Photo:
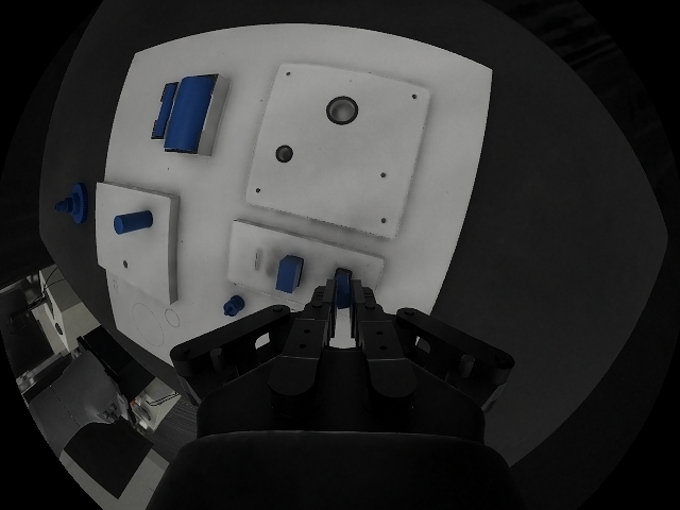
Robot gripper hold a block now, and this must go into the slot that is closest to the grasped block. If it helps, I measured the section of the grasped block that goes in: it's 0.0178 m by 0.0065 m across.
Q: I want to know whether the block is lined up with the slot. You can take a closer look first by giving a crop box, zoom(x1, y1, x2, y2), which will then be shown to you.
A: zoom(290, 240, 400, 350)
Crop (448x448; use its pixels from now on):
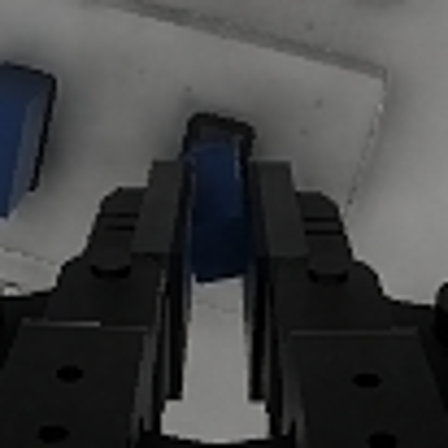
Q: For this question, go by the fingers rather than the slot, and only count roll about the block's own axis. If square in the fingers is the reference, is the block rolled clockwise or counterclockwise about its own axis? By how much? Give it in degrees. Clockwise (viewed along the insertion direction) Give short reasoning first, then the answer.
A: Across its leading end, its midline runs from [202, 189] to [239, 181]
Square in the fingers, that would run from [202, 184] to [239, 185]
So it's rolled about 14° counterclockwise
Answer: Counterclockwise, 14 deg
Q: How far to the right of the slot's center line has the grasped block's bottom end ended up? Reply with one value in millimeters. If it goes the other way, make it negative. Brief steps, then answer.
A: Leading end at [220, 185], slot at [208, 179]
Gap along the axis ≈ 2.8 mm
Pushed straight in, it lands at [222, 179]
Its miss has a component of 13.2 px right
Scale that way ≈ 5.73 px/mm
Offset = 13.2 / 5.73 = 2.3 mm
Answer: 2.3
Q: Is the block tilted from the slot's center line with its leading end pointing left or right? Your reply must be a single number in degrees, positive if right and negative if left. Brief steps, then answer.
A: Leading end at [220, 185]
20 mm back along its center line: [219, 233]
If it were straight, that would be at [209, 233]
The difference has a component of 10.1 px right
At about 6.55 px/mm, that's 10.1 / 6.55 = 1.5 mm
Its tail end leans asin(1.5 / 20) = 4° that way, so its leading end points left
Answer: -4
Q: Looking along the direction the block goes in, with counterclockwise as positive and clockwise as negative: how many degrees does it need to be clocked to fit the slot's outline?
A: -27°
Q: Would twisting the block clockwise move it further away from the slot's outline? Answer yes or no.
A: No
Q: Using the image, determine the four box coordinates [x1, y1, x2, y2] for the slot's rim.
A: [175, 123, 243, 233]
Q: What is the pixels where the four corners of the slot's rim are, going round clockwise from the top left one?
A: [200, 123], [243, 135], [215, 233], [175, 222]
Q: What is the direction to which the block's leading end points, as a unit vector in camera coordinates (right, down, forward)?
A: [0.02, -0.25, 0.97]
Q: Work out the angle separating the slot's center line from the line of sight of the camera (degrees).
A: 22 deg
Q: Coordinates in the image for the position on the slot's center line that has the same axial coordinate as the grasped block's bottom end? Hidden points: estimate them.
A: [206, 185]
